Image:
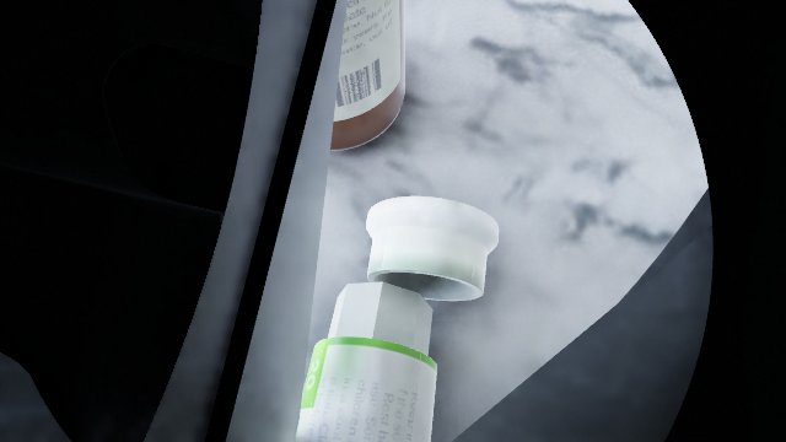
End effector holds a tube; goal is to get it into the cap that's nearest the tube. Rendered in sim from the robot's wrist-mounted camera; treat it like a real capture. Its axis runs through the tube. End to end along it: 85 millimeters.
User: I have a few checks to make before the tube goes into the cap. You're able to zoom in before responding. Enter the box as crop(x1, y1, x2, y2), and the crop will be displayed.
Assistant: crop(260, 152, 550, 442)
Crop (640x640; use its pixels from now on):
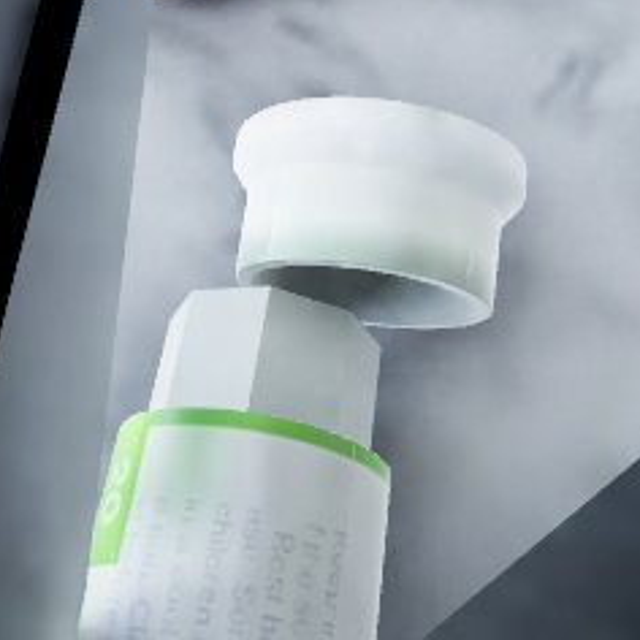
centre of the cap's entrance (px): [361, 298]
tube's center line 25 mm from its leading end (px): [234, 568]
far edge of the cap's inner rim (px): [354, 320]
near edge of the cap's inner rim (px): [371, 270]
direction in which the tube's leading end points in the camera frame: [0.15, -0.82, 0.55]
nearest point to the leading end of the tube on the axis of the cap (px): [356, 341]
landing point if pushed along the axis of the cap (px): [281, 290]
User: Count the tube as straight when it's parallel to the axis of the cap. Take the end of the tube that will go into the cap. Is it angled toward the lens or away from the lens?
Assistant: Away from the lens
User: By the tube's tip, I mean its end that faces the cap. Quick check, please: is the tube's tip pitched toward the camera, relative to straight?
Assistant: No
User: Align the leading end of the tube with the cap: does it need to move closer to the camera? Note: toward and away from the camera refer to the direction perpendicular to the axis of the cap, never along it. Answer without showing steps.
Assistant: yes
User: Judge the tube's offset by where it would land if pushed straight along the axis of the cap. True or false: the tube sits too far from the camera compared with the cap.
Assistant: True
